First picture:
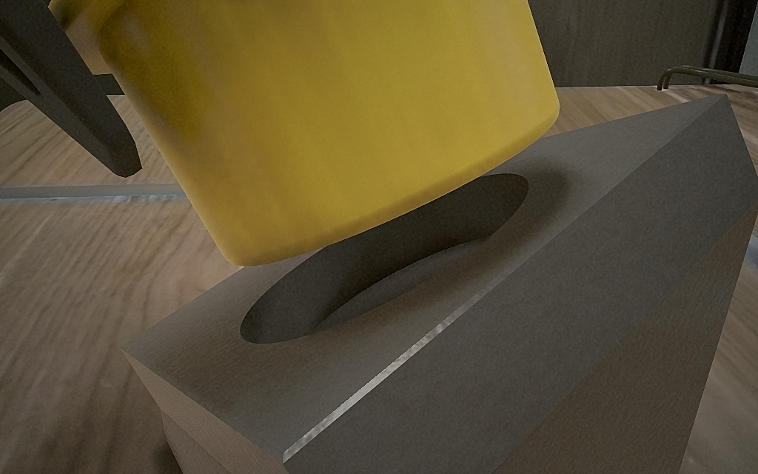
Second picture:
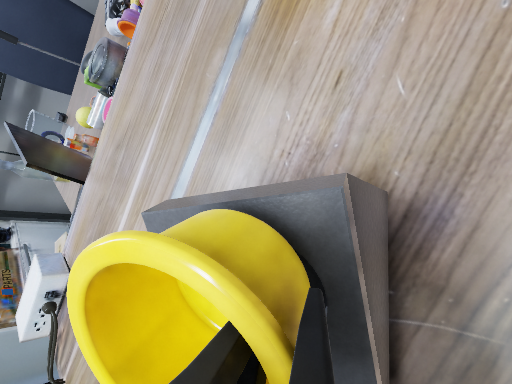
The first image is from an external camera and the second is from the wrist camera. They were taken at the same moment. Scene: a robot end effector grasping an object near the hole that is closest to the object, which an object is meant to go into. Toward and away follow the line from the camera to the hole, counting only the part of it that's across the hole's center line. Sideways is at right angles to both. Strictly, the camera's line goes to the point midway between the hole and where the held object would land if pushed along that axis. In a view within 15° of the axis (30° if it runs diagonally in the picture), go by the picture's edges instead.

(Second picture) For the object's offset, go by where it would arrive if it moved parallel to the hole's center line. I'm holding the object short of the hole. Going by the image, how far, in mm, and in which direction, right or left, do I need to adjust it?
11.7 mm, right
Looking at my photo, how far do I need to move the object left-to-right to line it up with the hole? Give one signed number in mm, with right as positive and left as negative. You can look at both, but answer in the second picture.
+11.7 mm
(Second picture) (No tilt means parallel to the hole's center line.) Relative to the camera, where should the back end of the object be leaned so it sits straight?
Toward the camera
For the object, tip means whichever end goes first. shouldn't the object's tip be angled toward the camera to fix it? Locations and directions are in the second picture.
no
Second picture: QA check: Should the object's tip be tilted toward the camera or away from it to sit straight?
The tip should be tilted 2° away from the camera.
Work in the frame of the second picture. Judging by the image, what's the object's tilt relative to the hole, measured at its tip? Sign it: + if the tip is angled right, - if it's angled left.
3°
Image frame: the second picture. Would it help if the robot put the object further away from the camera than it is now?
Yes
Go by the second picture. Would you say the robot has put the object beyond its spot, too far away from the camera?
No
